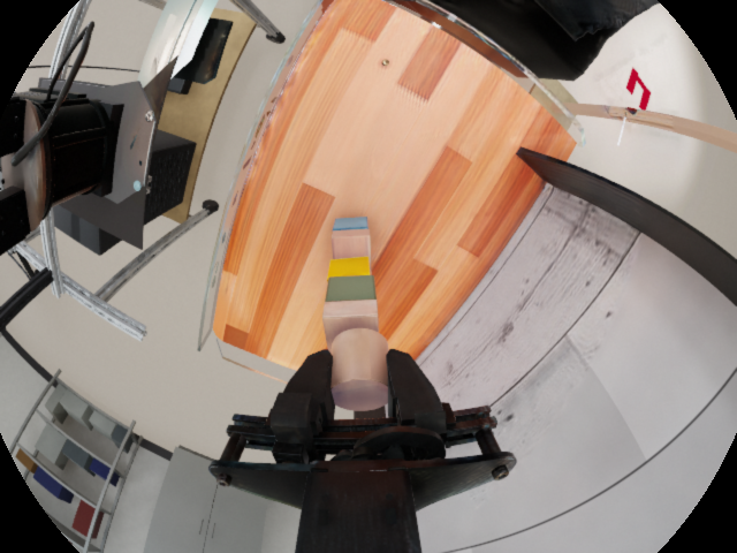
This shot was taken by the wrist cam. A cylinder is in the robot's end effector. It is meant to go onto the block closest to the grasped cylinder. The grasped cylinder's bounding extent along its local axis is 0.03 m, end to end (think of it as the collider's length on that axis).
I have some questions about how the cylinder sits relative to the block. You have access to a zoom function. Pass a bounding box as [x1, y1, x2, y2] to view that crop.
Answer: [240, 260, 410, 430]
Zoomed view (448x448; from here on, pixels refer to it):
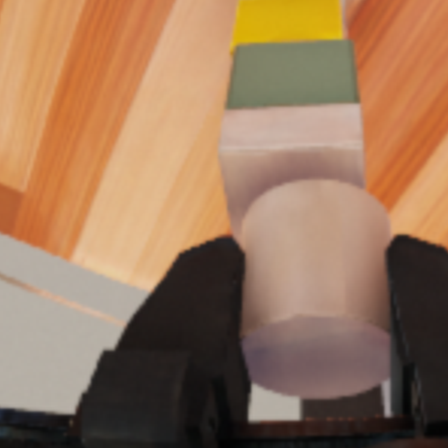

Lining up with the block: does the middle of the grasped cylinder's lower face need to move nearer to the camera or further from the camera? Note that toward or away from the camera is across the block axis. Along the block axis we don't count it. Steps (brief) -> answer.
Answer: Leading end at (316, 229), block at (295, 202)
Gap along the axis ≈ 11.1 mm
Pushed straight on, it lands at (316, 191)
Its miss has a component of 11.0 px nearer to the camera
Scale that way ≈ 3.52 px/mm
Offset = 11.0 / 3.52 = 3.1 mm
Answer: Further

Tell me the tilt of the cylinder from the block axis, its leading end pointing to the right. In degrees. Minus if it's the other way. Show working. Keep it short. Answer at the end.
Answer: Leading end at (316, 229)
30 mm back along its center line: (318, 361)
If it were straight, that would be at (318, 354)
The difference has a component of 0.8 px to the right
At about 5.97 px/mm, that's 0.8 / 5.97 = 0.1 mm
Its rear end leans asin(0.1 / 30) = 0° that way
Answer: 0

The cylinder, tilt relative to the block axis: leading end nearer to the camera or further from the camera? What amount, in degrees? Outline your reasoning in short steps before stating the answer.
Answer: If it were straight, the cylinder would be seen about 45° from end-on
It's seen about 49° from end-on
Its rear end leans 49 - 45 = 4° further from the camera, so its leading end points nearer to the camera
Answer: Nearer, 4 deg
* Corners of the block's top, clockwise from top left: (215, 150), (365, 144), (366, 246), (233, 251)
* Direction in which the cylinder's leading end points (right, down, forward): [-0.03, -0.57, 0.82]
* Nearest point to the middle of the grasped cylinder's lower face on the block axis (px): (294, 239)
